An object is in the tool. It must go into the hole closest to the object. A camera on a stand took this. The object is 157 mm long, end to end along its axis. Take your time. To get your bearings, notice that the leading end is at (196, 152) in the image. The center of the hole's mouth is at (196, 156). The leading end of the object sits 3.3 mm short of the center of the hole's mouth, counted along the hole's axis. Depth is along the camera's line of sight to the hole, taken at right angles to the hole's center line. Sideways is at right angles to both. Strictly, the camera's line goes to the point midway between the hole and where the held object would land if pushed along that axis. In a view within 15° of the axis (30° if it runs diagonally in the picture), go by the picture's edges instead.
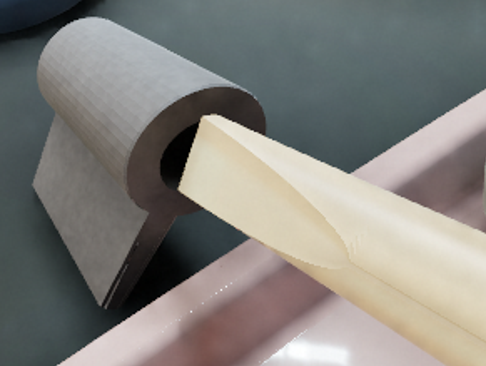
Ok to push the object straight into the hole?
Not yet. Tilt the object's back end 8° toward the bottom of the picture and 5° to the near side, pivoting on its leading end. Move the object 4.3 mm to the far side. Then slide it straight in.
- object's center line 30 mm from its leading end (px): (426, 278)
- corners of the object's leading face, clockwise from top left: (199, 114), (218, 113), (192, 187), (174, 189)
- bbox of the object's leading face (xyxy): [174, 113, 218, 189]
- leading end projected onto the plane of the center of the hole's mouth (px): (183, 142)
